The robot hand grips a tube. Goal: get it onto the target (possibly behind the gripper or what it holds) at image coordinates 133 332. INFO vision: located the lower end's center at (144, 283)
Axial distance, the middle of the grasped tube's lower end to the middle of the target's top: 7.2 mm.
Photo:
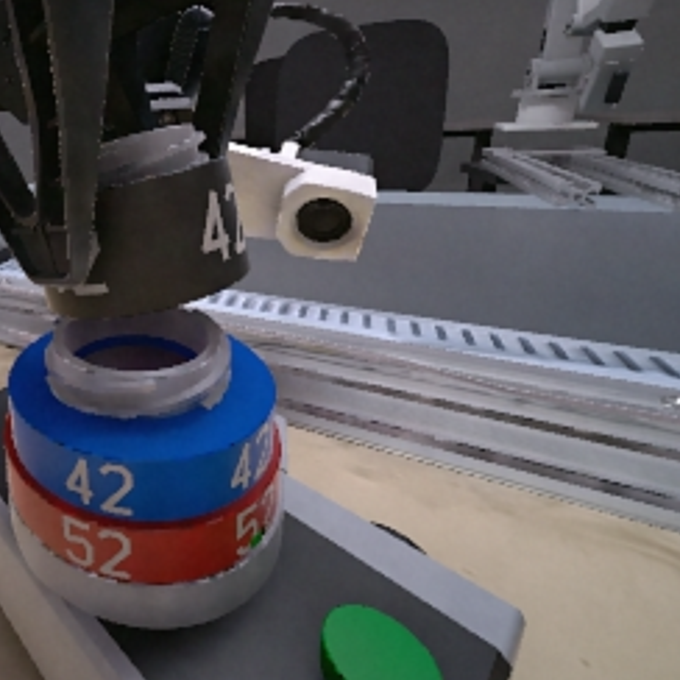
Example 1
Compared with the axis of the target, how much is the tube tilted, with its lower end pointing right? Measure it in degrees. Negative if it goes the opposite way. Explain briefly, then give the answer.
Lower end at (144, 283)
30 mm back along its center line: (117, 166)
If it were straight, that would be at (141, 164)
The difference has a component of 24.1 px left
At about 4.21 px/mm, that's 24.1 / 4.21 = 5.7 mm
Its tail end leans asin(5.7 / 30) = 11° that way, so its lower end points right
So: 11

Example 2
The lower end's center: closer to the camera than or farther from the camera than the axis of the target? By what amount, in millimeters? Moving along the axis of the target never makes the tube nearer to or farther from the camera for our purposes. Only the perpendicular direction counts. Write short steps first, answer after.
Lower end at (144, 283), target at (133, 332)
Gap along the axis ≈ 7.2 mm
Pushed straight on, it lands at (145, 310)
Its miss has a component of 22.1 px farther from the camera
Scale that way ≈ 1.79 px/mm
Offset = 22.1 / 1.79 = 12.3 mm
So: 12.3 mm farther

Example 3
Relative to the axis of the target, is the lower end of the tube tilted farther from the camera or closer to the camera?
Closer

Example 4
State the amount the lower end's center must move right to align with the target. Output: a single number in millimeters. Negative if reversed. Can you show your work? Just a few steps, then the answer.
Lower end at (144, 283), target at (133, 332)
Gap along the axis ≈ 7.2 mm
Pushed straight on, it lands at (145, 310)
Its miss has a component of 12.5 px right
Scale that way ≈ 4.17 px/mm
Offset = 12.5 / 4.17 = 3.0 mm
So: -3.0

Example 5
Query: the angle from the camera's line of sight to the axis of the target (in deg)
63
